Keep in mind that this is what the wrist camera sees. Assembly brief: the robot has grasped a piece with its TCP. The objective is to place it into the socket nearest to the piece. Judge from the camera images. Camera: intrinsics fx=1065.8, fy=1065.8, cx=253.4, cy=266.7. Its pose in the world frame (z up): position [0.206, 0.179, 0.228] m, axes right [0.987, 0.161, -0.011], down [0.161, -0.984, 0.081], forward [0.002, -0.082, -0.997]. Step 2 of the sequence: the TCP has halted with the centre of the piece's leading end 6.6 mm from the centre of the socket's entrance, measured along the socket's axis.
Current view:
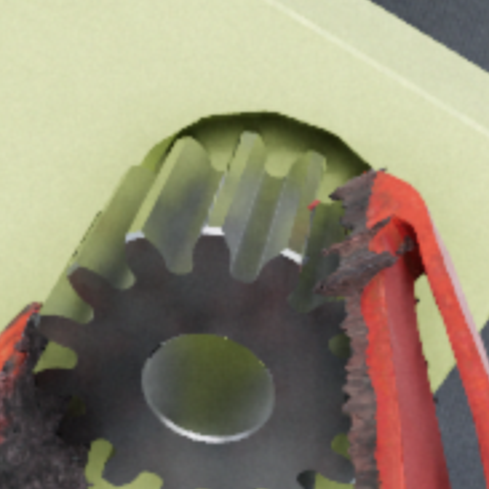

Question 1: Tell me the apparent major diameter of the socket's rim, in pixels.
308 px

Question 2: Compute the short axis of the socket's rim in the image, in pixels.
280 px

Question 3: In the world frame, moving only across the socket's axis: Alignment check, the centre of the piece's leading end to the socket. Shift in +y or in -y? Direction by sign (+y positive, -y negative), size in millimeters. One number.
-0.5

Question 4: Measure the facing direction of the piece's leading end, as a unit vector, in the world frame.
[0.07, 0.46, -0.88]

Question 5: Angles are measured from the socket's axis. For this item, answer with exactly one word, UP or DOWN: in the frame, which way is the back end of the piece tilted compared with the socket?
DOWN

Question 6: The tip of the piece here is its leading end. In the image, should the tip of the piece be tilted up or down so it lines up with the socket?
down

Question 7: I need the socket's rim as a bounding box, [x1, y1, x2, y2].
[112, 110, 410, 400]

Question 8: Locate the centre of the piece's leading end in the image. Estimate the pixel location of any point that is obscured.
(244, 275)

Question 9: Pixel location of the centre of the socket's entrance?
(257, 262)

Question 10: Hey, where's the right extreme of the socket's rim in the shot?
(412, 275)

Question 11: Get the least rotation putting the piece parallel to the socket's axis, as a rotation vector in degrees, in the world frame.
[-10, -5, -3]

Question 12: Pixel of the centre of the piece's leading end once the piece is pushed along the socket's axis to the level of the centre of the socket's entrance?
(255, 258)
